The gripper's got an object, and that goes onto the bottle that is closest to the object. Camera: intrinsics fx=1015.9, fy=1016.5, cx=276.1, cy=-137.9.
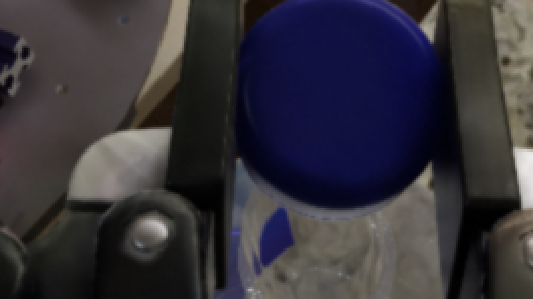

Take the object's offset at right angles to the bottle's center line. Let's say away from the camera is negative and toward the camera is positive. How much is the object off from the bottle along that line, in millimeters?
-6.7 mm

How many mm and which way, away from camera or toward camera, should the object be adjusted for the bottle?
6.7 mm toward the camera.

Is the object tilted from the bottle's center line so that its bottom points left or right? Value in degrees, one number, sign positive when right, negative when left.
-4

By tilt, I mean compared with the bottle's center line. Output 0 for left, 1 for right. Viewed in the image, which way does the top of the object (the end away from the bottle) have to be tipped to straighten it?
0

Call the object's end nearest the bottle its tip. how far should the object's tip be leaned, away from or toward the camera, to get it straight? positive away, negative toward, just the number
-10°

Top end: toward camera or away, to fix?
away

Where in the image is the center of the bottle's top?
(312, 226)

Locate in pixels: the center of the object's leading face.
(330, 120)

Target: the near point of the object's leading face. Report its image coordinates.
(346, 221)

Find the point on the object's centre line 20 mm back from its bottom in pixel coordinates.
(338, 92)

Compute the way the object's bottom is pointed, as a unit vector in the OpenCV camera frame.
[0.00, 0.42, 0.91]

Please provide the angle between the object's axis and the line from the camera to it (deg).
11 degrees

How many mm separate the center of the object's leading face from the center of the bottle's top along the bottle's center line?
Can't tell exactly from nearly end-on: probably 30 to 51 mm. A look from the side would settle it.

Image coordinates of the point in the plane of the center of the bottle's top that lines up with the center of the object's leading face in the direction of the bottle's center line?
(337, 183)

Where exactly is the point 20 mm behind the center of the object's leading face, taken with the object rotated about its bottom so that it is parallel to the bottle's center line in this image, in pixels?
(325, 69)
